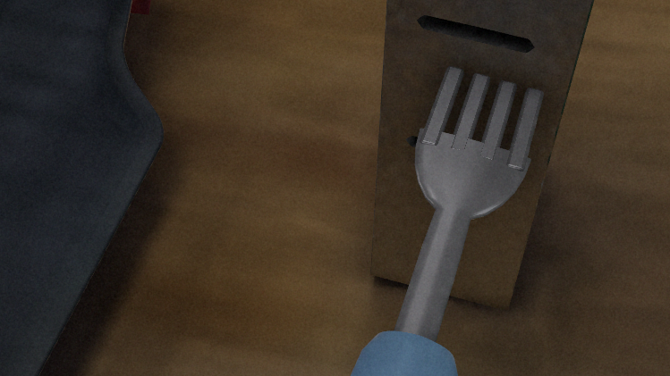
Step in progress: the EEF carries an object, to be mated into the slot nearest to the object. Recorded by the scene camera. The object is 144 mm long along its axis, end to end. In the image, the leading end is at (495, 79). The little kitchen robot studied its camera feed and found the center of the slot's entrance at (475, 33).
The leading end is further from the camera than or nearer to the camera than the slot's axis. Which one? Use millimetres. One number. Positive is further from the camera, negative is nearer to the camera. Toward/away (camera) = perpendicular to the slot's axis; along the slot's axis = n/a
8.2

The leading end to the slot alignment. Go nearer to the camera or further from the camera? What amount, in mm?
Nearer, 8.2 mm

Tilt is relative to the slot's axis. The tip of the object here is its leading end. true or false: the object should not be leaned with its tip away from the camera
true

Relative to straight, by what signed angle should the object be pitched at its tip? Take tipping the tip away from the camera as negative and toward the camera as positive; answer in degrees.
+5°
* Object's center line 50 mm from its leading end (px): (424, 308)
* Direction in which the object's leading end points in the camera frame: [0.26, -0.67, 0.70]
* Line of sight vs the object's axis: 42°
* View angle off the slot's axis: 45°
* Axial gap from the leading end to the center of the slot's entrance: 1.4 mm
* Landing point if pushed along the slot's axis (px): (497, 74)
